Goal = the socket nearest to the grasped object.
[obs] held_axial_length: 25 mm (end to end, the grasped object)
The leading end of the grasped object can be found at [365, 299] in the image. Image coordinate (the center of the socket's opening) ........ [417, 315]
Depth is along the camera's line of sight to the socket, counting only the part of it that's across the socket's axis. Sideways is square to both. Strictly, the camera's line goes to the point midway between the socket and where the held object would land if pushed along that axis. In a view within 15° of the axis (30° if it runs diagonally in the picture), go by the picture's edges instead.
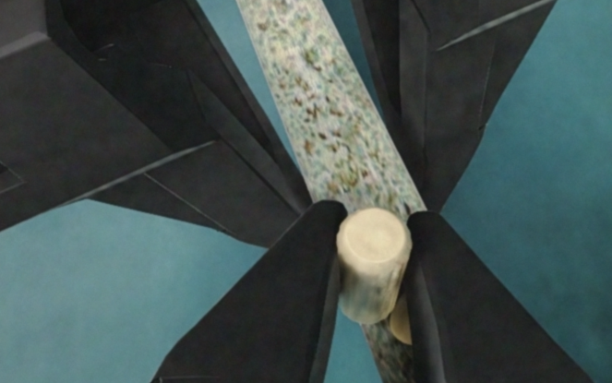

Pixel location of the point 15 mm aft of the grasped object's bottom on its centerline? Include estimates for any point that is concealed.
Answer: [370, 263]

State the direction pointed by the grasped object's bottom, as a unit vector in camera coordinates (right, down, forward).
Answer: [-0.05, 0.44, 0.89]

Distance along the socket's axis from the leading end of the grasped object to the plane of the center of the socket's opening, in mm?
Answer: 3.8 mm

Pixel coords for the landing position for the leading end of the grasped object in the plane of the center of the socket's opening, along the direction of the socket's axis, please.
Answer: [370, 309]

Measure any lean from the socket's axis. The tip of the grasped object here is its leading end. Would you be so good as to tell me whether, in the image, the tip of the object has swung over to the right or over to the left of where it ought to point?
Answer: It has swung 10.4° over to the left.

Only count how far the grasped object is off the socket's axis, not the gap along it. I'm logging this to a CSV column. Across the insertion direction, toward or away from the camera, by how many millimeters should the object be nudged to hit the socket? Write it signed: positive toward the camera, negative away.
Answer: 3.7

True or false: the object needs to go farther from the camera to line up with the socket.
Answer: False

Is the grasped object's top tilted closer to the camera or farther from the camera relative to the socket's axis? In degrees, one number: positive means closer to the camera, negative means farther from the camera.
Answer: 11.4

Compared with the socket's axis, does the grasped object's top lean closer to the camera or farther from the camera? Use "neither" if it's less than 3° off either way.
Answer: closer
